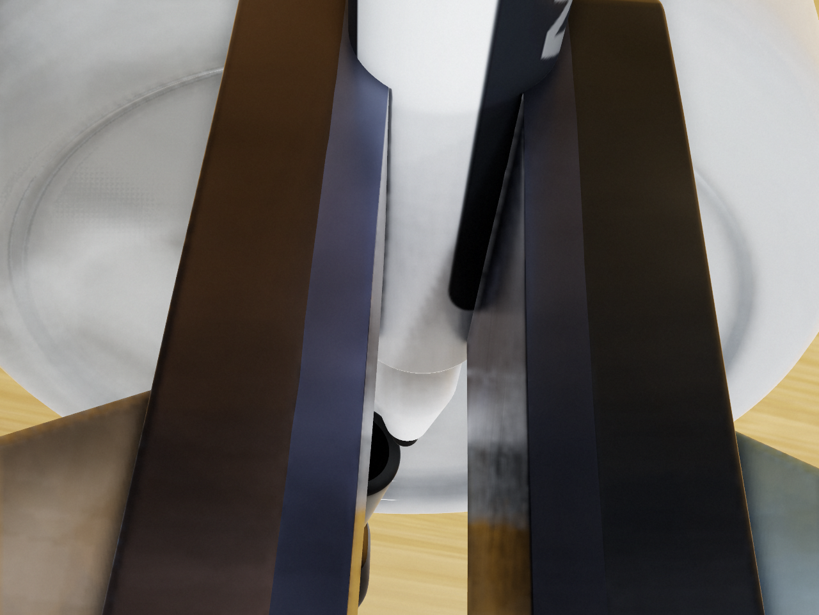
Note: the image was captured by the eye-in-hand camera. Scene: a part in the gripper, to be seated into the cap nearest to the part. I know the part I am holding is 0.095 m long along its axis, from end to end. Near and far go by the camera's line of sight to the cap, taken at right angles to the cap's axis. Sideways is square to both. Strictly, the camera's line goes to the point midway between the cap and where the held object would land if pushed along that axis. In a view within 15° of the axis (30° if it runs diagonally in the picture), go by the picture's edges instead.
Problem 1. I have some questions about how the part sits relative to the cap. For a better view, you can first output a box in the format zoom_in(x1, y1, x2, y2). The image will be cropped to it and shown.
zoom_in(240, 270, 580, 610)
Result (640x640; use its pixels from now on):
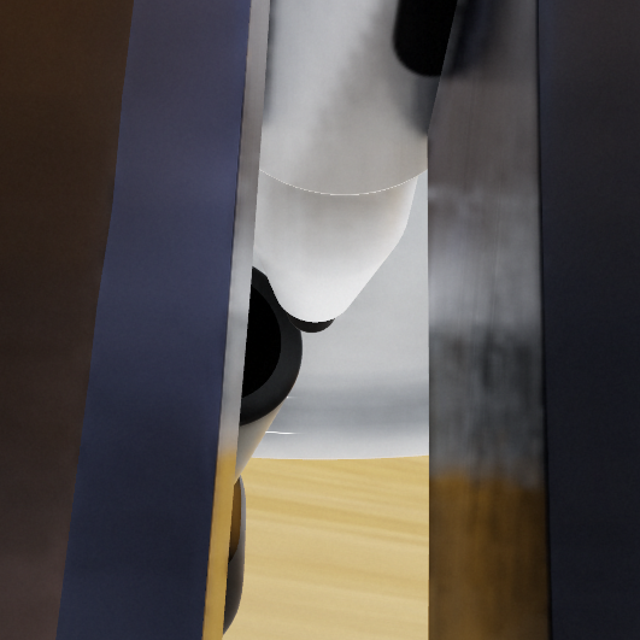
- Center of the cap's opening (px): (209, 333)
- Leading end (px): (309, 324)
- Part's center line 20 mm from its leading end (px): (337, 98)
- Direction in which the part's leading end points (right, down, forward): [-0.06, 0.54, 0.84]
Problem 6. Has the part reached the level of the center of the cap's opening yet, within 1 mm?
No
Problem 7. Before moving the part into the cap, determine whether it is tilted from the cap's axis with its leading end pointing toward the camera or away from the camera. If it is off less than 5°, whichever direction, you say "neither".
Away
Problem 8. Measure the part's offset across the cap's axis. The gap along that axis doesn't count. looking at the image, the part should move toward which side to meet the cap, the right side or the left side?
the left side
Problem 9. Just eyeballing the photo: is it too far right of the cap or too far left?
It's too far right.
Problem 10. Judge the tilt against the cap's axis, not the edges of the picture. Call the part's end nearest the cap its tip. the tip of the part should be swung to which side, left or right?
left
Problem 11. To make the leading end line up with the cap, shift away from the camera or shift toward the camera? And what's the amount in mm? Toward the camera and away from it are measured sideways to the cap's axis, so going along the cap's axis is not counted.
Away, 0.3 mm
